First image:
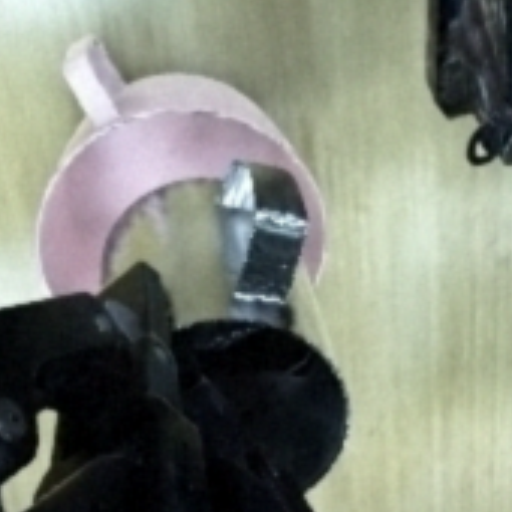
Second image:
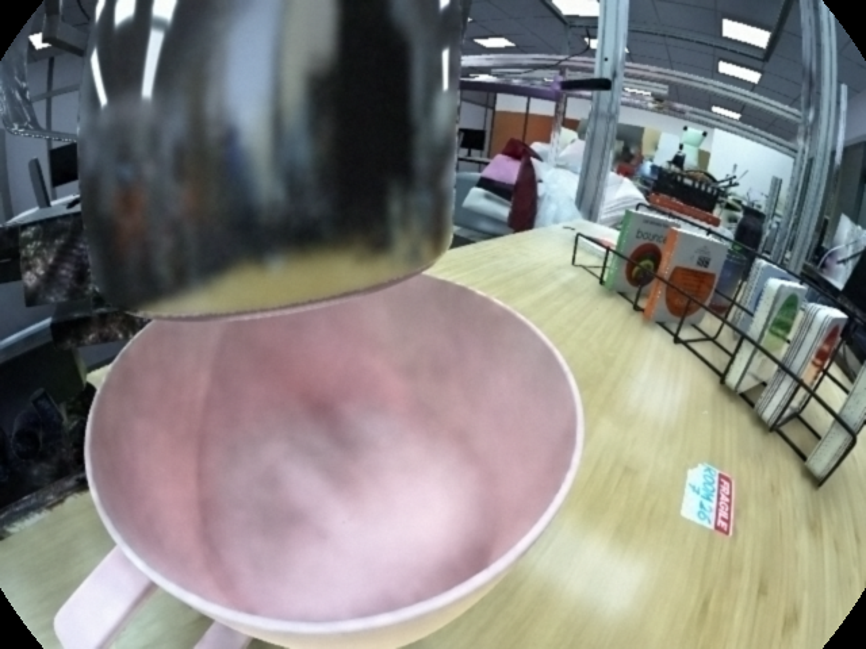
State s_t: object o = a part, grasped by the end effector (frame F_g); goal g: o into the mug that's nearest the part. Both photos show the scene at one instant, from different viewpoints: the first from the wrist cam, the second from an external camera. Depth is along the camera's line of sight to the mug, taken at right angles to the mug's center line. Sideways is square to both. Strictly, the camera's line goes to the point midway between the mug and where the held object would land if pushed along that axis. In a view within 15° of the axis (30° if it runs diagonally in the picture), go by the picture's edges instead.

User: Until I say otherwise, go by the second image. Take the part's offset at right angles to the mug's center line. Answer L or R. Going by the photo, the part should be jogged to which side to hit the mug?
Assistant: R

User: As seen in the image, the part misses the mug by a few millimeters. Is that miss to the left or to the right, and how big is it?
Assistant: To the left, 9.2 mm

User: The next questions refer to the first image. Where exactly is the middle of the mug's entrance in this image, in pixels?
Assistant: (181, 248)

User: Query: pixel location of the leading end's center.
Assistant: (200, 266)

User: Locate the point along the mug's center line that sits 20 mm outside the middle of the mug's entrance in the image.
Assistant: (183, 272)

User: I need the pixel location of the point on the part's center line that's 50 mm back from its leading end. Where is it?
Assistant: (212, 347)

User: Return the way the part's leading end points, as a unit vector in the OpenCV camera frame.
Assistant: [-0.01, -0.34, 0.94]

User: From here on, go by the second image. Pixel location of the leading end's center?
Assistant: (271, 237)

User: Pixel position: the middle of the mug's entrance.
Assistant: (322, 354)

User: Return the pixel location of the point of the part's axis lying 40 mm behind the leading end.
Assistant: (271, 47)

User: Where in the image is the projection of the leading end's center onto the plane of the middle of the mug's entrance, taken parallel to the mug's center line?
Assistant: (284, 352)

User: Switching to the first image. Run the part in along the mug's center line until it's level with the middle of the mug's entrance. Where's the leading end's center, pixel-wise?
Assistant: (194, 231)
